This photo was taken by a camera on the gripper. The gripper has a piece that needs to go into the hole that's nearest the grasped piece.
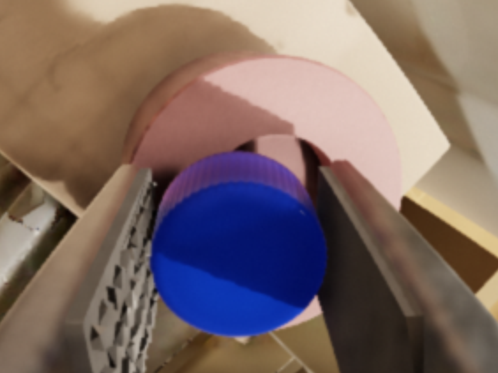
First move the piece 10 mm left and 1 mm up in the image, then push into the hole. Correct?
No. That move goes the wrong way. Swing the piece's tail end 11° right and 4° up in the image, pivoting on its leading end. Shift the piece 10 mm right and 1 mm up in the image. Then push it straight in.

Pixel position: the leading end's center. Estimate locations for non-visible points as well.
x=236, y=226

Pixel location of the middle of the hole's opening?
x=274, y=207

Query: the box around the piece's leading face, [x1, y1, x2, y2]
[158, 150, 314, 291]

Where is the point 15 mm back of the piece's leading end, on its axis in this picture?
x=238, y=264

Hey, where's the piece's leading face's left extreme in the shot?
x=157, y=224

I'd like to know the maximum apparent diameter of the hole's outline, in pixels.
148 px

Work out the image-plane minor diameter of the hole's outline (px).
132 px

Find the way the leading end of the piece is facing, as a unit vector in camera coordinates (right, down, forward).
[0.03, -0.47, 0.88]

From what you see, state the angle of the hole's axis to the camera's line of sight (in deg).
27°

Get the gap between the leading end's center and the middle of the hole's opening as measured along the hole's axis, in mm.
6 mm

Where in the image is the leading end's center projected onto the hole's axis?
x=283, y=218

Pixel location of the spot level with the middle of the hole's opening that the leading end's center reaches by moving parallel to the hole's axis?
x=229, y=214

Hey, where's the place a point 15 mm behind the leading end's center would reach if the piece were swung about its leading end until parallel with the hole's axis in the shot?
x=255, y=258
